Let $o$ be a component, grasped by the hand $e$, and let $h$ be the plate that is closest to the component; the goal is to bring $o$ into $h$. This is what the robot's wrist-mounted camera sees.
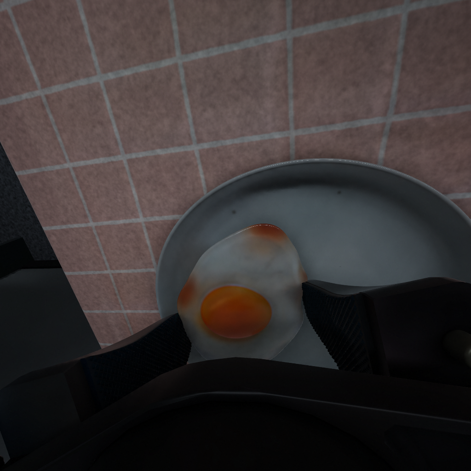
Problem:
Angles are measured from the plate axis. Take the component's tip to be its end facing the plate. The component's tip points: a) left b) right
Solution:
a

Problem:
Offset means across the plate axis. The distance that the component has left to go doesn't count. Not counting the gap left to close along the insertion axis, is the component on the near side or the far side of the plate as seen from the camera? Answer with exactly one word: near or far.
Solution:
near

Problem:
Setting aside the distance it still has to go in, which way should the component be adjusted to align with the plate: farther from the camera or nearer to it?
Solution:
Farther

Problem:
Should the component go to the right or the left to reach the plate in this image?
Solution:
The right

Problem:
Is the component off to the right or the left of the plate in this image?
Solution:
The left

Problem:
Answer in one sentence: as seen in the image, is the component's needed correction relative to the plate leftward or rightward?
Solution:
Its needed correction is rightward.
